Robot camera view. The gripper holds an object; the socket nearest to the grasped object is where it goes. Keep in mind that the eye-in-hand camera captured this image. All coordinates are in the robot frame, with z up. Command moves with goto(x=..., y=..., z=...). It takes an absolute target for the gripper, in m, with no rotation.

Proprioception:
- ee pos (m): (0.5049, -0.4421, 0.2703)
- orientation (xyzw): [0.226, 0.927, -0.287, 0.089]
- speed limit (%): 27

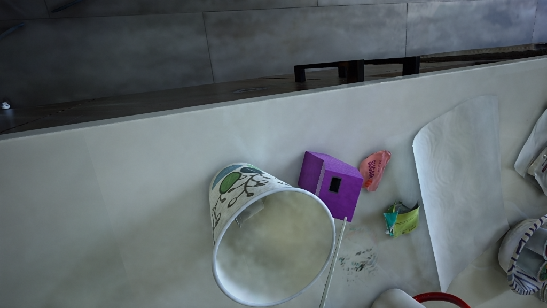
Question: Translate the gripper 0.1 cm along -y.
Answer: goto(x=0.5049, y=-0.4431, z=0.2703)
